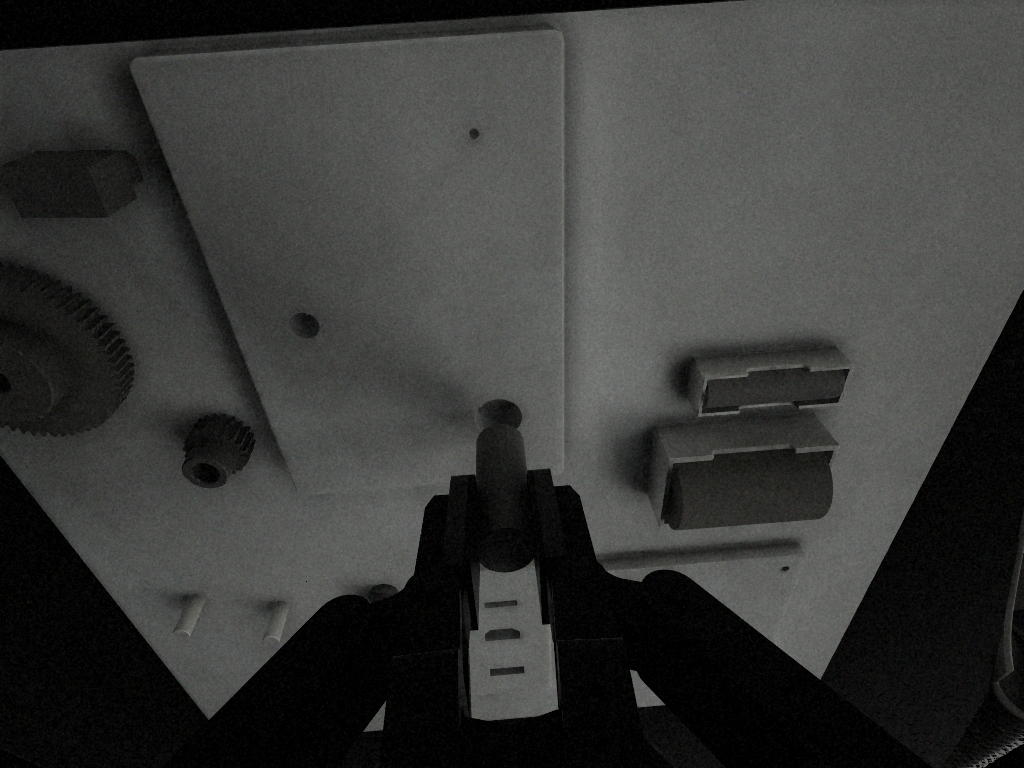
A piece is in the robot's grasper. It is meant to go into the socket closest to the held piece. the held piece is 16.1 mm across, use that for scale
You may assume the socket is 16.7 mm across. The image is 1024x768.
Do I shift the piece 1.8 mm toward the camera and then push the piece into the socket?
No. That move goes the wrong way. Tilt the piece's back end 6 degrees away from the camera, pivoting on its leading end. Shift the piece 1.8 mm away from the camera. Then push it straight in.

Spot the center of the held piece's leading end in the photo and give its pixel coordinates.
(500, 443)

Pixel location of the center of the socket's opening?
(498, 418)

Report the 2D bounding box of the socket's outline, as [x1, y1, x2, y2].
[475, 399, 521, 435]

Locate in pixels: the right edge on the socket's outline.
(521, 416)

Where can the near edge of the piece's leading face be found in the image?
(498, 423)

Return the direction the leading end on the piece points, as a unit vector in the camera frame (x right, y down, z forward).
[-0.05, -0.49, 0.87]

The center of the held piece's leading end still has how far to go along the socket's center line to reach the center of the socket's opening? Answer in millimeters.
15.6 mm

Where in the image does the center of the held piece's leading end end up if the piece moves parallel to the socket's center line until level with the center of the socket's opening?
(498, 414)
